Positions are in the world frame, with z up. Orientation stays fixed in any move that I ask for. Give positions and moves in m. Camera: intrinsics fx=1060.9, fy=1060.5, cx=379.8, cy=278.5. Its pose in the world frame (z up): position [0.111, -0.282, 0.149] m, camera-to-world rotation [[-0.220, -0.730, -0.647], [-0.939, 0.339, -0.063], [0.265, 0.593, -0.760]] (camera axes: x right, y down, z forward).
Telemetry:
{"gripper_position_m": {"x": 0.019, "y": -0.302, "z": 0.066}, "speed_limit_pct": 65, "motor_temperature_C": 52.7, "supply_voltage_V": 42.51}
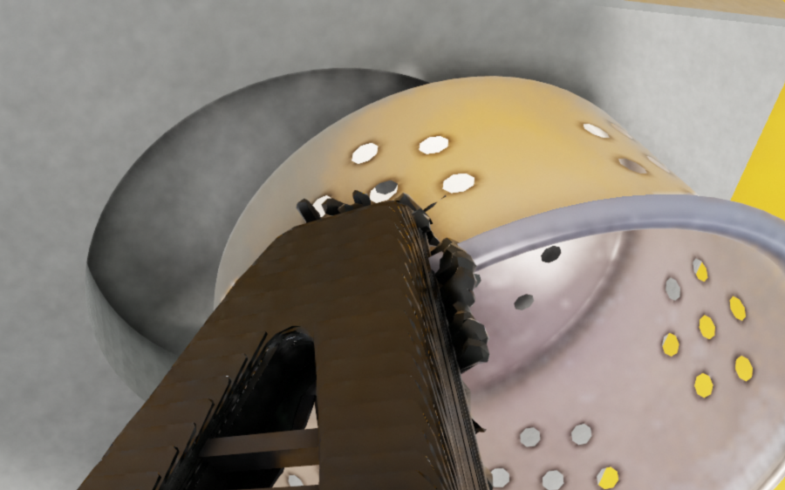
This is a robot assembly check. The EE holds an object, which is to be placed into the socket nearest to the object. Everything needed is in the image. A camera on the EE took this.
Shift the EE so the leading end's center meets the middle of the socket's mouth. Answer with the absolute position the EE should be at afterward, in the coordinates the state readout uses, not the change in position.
{"x": 0.017, "y": -0.287, "z": 0.057}
